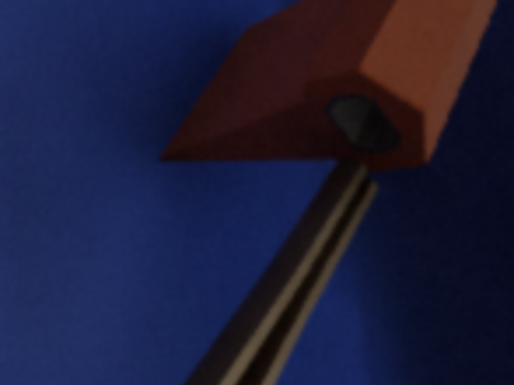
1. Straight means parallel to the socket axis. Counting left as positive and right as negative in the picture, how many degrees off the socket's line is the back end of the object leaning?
4°
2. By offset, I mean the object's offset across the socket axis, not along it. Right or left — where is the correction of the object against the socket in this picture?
Left
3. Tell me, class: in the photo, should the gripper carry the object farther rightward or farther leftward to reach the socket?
It should carry it farther leftward.
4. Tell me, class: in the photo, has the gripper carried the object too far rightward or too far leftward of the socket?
It has carried it too far rightward.
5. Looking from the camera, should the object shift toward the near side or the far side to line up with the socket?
Near side
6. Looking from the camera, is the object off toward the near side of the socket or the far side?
Far side
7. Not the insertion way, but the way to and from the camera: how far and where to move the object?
5.7 mm closer to the camera
